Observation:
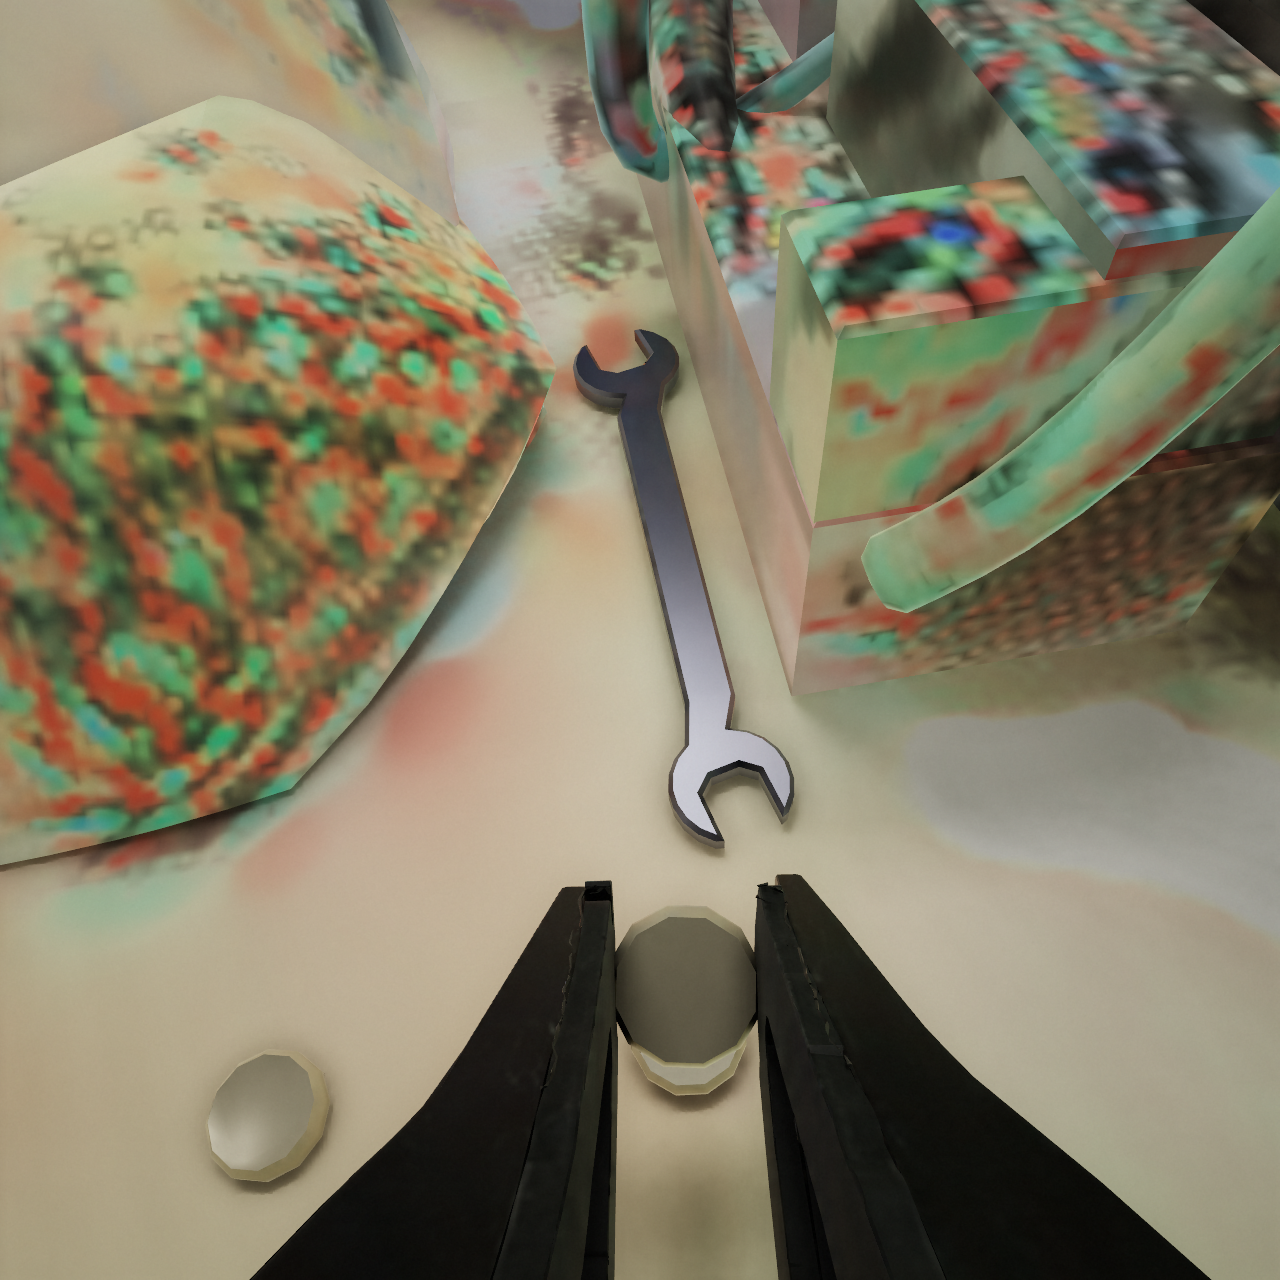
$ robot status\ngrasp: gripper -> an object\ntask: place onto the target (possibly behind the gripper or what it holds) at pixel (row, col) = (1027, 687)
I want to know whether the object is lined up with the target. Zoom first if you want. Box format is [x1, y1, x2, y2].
[550, 820, 930, 1200]
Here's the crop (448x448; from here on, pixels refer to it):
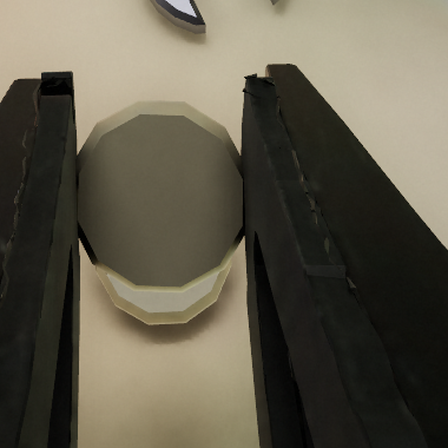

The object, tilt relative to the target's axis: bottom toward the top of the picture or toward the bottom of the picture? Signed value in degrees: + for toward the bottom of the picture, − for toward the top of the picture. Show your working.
Bottom at (158, 187)
10 mm back along its center line: (162, 216)
If it were straight, that would be at (155, 155)
The difference has a component of 57.1 px toward the bottom of the picture
At about 12.47 px/mm, that's 57.1 / 12.47 = 4.6 mm
Its back end leans asin(4.6 / 10) = 27° that way, so its bottom points toward the top of the picture
Answer: -27

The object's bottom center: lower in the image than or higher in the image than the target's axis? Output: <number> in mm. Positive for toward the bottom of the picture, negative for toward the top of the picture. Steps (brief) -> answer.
Bottom at (158, 187), target at (162, 244)
Gap along the axis ≈ 32.1 mm
Pushed straight on, it lands at (166, 262)
Its miss has a component of 18.4 px toward the bottom of the picture
Scale that way ≈ 9.21 px/mm
Offset = 18.4 / 9.21 = 2.0 mm
Answer: 2.0
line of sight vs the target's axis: 12°
